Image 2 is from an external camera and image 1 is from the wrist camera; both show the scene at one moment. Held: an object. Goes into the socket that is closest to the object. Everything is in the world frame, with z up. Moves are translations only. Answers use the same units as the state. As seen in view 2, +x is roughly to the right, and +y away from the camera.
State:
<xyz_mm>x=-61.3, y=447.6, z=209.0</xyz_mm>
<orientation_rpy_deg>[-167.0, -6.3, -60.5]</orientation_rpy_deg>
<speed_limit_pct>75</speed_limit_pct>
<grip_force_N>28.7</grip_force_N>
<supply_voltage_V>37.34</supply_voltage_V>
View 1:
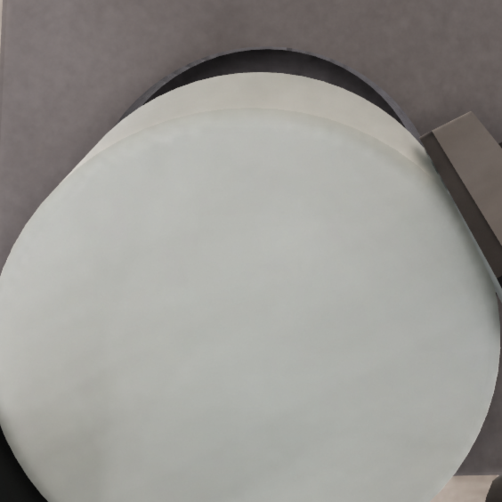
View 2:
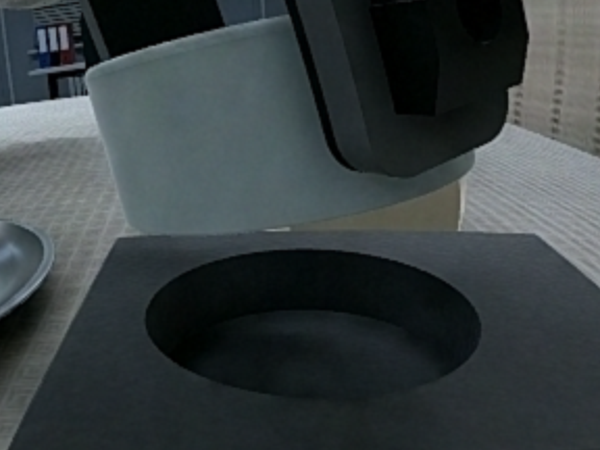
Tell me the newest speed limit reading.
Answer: 75%
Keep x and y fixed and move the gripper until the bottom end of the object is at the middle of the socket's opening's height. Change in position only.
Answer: x=0.0, y=0.0, z=-20.9
